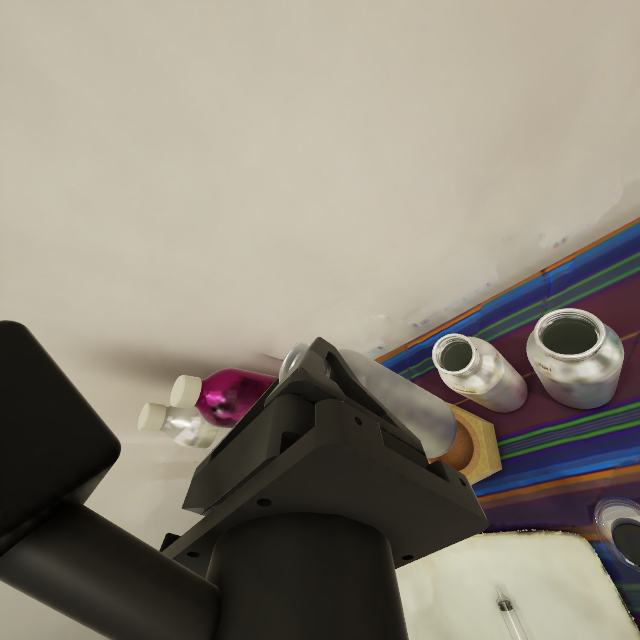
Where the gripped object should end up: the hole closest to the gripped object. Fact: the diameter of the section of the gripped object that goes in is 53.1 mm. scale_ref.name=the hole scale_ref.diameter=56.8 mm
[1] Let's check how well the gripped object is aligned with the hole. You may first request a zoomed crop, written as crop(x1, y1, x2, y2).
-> crop(360, 340, 570, 550)
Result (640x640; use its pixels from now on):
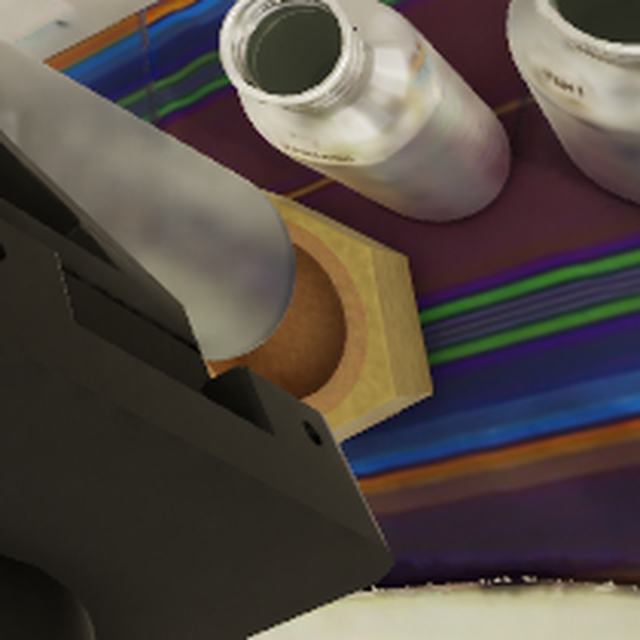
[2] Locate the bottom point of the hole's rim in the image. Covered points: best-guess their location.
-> [264, 401]
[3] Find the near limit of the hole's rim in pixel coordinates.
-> [346, 325]
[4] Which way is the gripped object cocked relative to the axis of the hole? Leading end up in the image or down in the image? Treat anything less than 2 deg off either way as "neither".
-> Down
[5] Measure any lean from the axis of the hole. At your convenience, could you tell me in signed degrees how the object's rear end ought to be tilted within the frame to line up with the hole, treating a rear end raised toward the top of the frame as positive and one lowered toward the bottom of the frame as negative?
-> -8°
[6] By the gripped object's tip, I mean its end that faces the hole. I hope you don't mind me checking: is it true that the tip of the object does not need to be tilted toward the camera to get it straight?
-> Yes
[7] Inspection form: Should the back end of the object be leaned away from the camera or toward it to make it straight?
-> The back end should be leaned 5° toward the camera.
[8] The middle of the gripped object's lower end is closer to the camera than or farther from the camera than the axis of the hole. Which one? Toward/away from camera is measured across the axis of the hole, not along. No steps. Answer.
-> Closer
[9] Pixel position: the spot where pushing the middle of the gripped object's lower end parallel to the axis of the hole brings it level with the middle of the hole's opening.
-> [310, 278]
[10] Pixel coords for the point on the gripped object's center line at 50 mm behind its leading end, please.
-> [104, 217]
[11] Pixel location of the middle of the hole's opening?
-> [260, 313]
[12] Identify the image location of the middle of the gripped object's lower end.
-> [206, 261]
